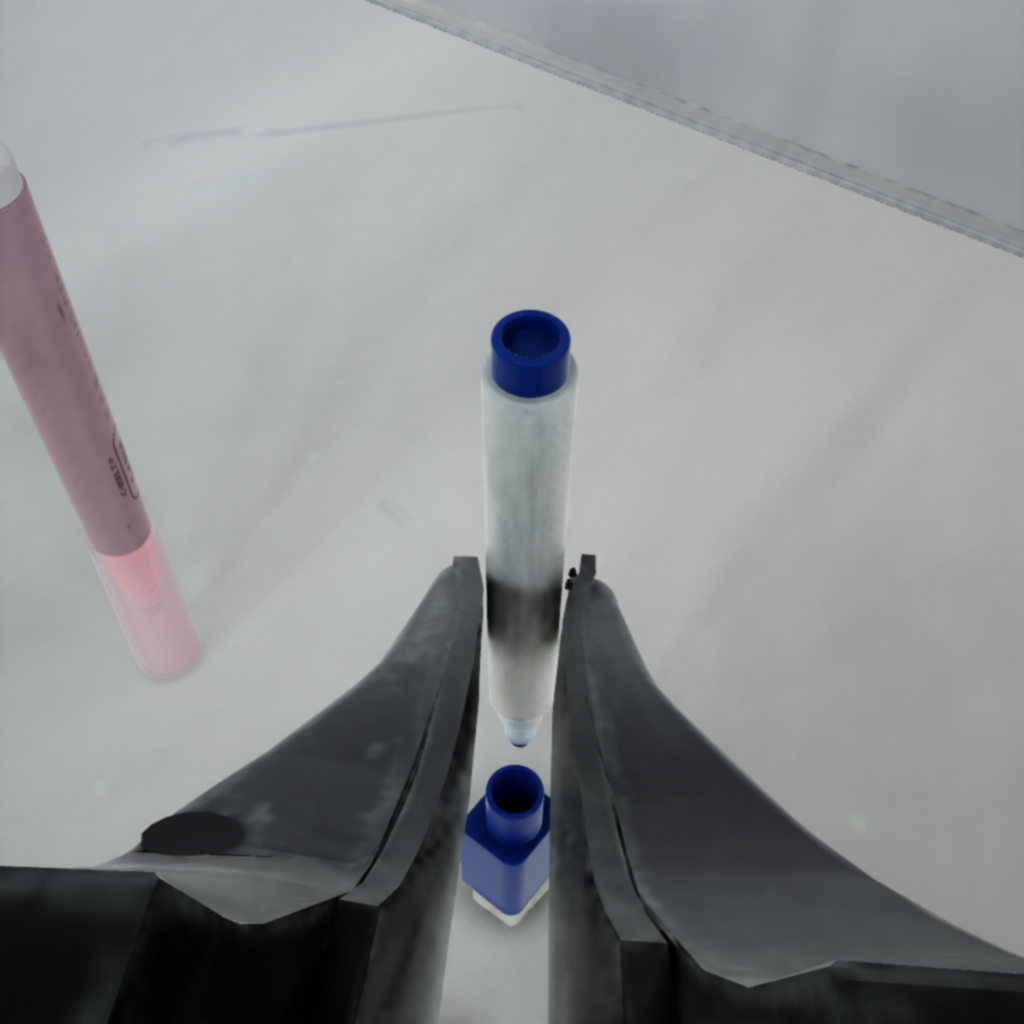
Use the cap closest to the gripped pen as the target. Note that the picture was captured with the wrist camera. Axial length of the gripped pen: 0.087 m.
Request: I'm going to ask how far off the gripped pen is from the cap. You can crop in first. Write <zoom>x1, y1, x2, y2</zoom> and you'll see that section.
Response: <zoom>420, 620, 660, 860</zoom>
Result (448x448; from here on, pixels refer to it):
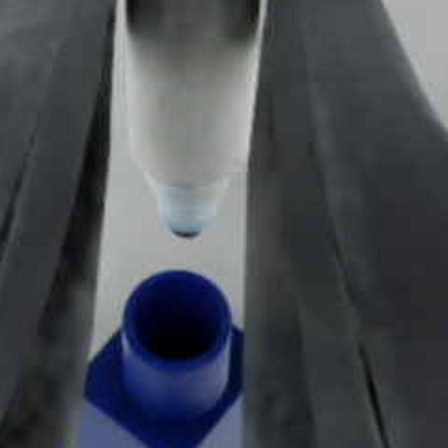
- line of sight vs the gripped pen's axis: 25°
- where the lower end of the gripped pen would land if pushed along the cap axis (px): [185, 251]
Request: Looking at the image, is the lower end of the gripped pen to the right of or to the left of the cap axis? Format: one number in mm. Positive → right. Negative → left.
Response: 0.5
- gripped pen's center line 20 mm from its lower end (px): [189, 109]
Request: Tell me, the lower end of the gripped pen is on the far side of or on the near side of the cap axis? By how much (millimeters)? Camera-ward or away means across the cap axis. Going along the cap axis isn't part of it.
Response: 6.0 mm to the far side
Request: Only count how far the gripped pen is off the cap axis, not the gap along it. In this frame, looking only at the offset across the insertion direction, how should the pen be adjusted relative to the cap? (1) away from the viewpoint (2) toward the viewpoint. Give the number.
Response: 2
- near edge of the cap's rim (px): [175, 361]
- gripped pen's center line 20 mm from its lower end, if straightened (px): [191, 100]
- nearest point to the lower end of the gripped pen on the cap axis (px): [177, 293]
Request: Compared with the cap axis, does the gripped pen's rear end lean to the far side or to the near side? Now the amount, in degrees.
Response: 2° to the near side
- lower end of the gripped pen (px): [186, 226]
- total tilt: 2°
